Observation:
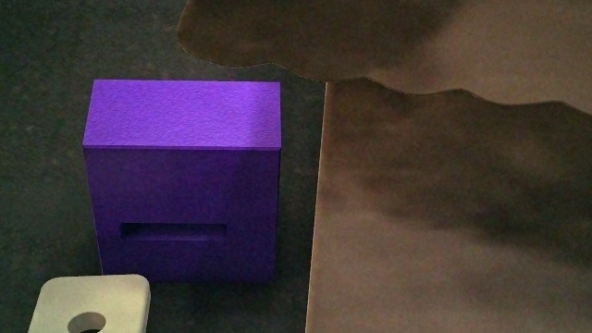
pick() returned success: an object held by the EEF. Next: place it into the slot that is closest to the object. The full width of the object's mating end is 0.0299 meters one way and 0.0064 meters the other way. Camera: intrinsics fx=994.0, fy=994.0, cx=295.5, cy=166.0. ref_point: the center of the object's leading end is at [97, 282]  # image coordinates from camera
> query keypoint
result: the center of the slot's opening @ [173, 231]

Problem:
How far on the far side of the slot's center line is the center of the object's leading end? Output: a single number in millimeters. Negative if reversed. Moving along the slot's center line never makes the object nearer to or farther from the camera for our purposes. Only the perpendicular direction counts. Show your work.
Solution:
Leading end at [97, 282], slot at [173, 231]
Gap along the axis ≈ 16.7 mm
Pushed straight in, it lands at [104, 237]
Its miss has a component of 12.4 px farther from the camera
Scale that way ≈ 2.25 px/mm
Offset = 12.4 / 2.25 = 5.5 mm
Final answer: +5.5
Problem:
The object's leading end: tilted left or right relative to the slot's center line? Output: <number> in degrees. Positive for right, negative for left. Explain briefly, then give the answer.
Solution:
Leading end at [97, 282]
10 mm back along its center line: [92, 305]
If it were straight, that would be at [93, 311]
The difference has a component of 1.5 px left
At about 3.74 px/mm, that's 1.5 / 3.74 = 0.4 mm
Its back end leans asin(0.4 / 10) = 2° that way, so its leading end points right
Final answer: +2
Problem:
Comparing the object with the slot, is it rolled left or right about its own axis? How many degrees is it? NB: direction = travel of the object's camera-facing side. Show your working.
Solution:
Across its leading end, its midline runs from [50, 284] to [145, 279]
Matched to the slot, that would run from [49, 282] to [145, 282]
So it's rolled about 4° left
Final answer: left, 4 degrees
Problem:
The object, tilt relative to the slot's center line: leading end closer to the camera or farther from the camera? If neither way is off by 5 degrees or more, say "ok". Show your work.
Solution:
If it were straight, the object would be seen about 52° from end-on
It's seen about 39° from end-on
Its back end leans 52 - 39 = 13° closer to the camera, so its leading end points farther from the camera
Final answer: farther
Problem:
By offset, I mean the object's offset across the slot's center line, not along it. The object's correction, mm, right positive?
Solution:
19.7 mm
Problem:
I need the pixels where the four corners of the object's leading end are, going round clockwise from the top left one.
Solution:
[48, 275], [143, 270], [146, 289], [52, 293]
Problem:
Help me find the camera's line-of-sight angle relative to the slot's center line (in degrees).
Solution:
49 degrees
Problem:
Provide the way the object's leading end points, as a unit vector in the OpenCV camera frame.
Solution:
[-0.03, -0.52, 0.85]
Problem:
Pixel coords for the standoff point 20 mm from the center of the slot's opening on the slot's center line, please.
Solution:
[169, 286]
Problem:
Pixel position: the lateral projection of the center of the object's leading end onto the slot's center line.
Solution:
[169, 276]
